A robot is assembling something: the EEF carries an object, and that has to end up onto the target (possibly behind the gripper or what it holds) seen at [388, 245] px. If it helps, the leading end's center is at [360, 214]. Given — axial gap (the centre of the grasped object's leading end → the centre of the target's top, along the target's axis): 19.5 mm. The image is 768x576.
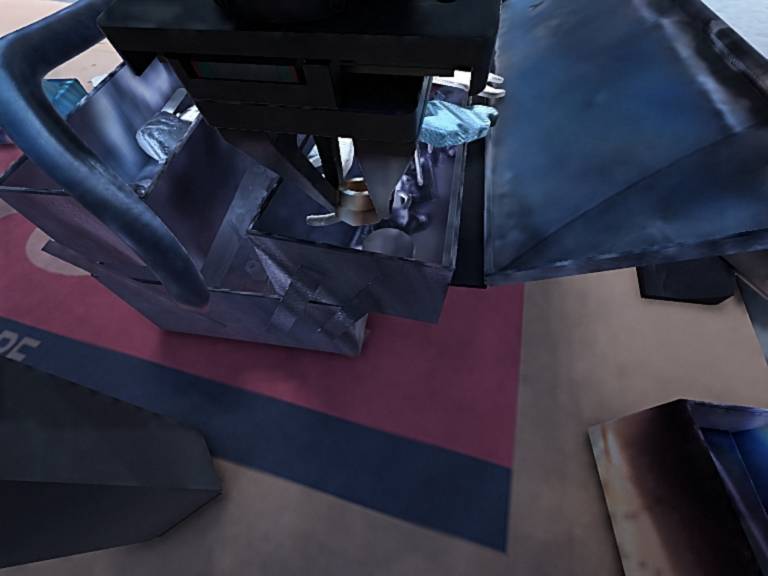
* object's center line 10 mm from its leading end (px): [360, 197]
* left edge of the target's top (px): [362, 246]
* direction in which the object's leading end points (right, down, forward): [-0.02, 0.75, 0.66]
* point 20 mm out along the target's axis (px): [388, 221]
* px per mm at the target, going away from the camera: 1.3
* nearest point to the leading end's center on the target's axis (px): [388, 221]
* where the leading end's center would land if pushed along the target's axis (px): [362, 238]
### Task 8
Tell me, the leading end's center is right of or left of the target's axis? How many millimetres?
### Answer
15.1 mm left
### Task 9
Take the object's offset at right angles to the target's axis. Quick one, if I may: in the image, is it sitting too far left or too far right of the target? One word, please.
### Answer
left
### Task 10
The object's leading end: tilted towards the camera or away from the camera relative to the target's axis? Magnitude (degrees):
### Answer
15° towards
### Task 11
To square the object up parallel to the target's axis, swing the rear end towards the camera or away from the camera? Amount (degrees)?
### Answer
15° towards
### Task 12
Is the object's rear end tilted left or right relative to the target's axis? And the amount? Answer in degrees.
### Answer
1° right
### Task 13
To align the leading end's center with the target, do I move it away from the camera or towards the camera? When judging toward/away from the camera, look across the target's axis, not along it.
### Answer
towards
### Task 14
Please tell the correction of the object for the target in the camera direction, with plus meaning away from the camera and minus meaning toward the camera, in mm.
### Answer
-6.3 mm
